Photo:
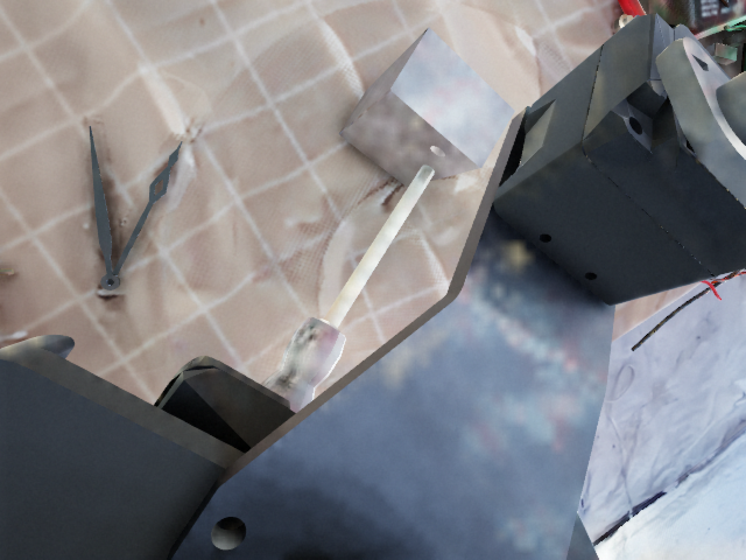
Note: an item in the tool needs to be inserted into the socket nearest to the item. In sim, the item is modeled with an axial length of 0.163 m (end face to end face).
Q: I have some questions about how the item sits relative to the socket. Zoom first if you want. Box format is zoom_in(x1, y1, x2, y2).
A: zoom_in(360, 130, 480, 250)
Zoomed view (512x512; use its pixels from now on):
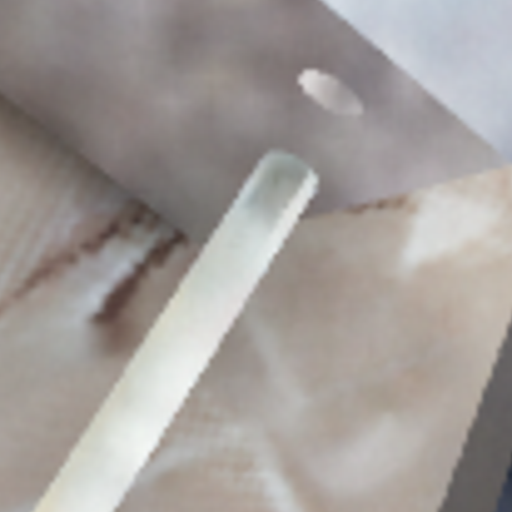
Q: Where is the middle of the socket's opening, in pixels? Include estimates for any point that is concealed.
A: (331, 93)
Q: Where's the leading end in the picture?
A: (289, 173)
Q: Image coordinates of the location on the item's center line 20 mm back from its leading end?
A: (202, 321)
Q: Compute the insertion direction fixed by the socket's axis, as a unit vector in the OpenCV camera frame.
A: [0.51, -0.85, 0.10]
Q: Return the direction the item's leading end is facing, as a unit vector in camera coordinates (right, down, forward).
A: [0.47, -0.82, 0.33]
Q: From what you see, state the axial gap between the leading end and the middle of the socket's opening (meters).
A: 0.0096
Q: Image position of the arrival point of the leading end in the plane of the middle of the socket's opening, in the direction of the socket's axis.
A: (335, 95)
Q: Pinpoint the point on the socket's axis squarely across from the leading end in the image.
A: (284, 171)
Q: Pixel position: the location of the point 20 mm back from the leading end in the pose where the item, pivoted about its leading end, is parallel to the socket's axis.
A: (190, 337)
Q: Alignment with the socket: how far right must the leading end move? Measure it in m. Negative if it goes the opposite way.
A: -0.0005
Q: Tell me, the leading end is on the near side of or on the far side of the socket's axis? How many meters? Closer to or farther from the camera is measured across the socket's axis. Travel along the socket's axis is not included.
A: 0.0003 m to the near side
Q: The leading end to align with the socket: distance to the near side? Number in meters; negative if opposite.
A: -0.0003
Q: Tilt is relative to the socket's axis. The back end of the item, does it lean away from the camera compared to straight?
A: No
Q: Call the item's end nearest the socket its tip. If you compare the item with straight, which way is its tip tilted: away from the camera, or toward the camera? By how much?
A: Away from the camera, 14 degrees
